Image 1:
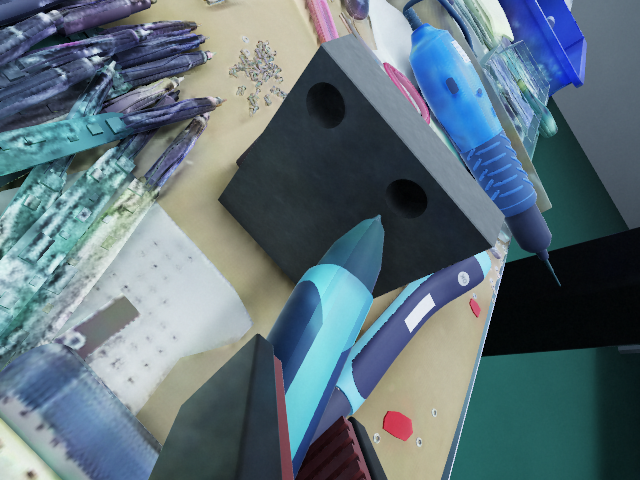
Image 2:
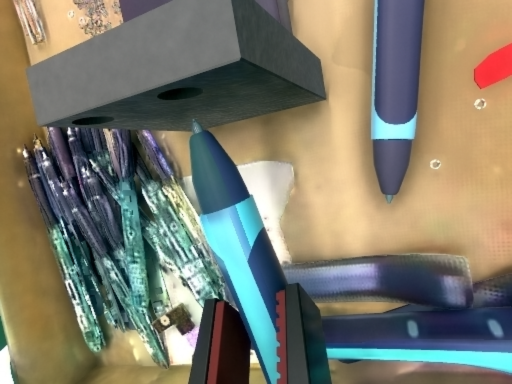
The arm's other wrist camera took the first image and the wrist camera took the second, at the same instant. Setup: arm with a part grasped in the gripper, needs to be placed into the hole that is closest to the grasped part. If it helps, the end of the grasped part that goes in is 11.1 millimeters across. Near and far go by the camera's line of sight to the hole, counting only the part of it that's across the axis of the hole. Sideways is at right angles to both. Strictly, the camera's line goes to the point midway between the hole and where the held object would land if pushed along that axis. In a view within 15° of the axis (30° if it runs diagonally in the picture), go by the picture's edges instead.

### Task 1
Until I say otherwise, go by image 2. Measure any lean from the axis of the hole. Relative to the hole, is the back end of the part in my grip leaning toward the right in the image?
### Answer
Yes
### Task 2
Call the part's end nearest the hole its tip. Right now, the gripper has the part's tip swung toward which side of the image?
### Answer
Left
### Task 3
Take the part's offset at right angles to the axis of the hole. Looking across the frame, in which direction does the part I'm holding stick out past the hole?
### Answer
To the right.
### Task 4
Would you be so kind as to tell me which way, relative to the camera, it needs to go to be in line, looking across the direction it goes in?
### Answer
Toward the camera
